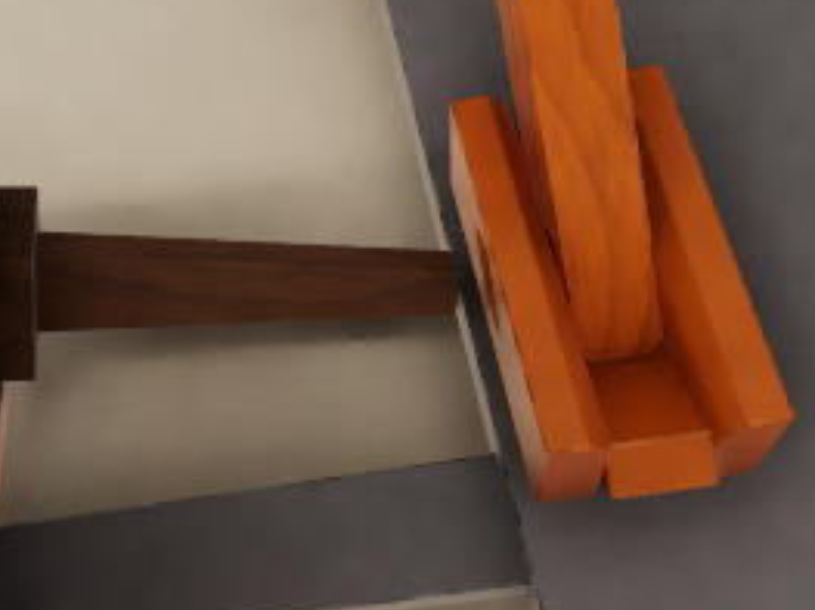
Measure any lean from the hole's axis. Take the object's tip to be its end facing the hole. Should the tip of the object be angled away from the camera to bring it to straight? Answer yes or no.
no
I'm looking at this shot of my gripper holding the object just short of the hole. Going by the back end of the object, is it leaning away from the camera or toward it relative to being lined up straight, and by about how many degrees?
Toward the camera, 10°
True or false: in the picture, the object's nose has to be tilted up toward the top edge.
True
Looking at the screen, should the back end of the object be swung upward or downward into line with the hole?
downward
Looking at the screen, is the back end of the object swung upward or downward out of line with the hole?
upward
